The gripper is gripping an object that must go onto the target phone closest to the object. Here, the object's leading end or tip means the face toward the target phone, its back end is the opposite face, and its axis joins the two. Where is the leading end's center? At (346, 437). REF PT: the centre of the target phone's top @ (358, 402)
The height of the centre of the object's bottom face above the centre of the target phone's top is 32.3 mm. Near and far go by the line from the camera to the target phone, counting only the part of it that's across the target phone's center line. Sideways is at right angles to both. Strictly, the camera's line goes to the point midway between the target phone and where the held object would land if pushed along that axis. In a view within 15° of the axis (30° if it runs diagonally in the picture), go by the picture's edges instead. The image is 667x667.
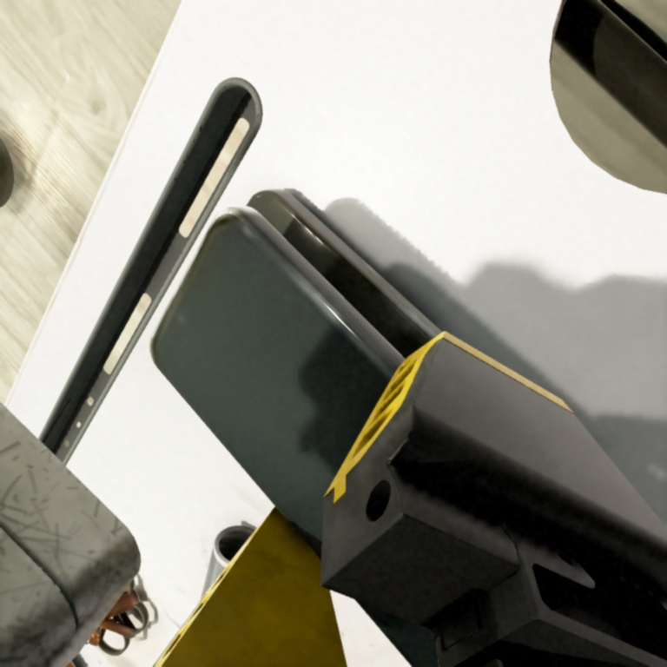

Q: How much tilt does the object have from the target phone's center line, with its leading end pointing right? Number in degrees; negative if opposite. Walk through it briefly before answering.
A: Leading end at (346, 437)
10 mm back along its center line: (330, 450)
If it were straight, that would be at (333, 452)
The difference has a component of 3.3 px left
At about 3.37 px/mm, that's 3.3 / 3.37 = 1.0 mm
Its back end leans asin(1.0 / 10) = 6° that way, so its leading end points right
=> 6
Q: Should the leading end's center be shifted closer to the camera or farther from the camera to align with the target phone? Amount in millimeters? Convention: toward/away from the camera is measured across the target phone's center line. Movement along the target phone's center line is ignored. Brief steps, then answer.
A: Leading end at (346, 437), target phone at (358, 402)
Gap along the axis ≈ 32.3 mm
Pushed straight on, it lands at (380, 397)
Its miss has a component of 17.9 px closer to the camera
Scale that way ≈ 2.27 px/mm
Offset = 17.9 / 2.27 = 7.9 mm
=> 7.9 mm farther
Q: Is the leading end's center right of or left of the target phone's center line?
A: right
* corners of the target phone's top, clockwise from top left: (259, 178), (611, 501), (448, 605), (170, 328)
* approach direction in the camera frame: [0.41, -0.28, 0.87]
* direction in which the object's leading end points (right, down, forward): [0.49, -0.23, 0.84]
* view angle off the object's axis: 38 deg
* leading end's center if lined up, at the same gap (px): (321, 441)
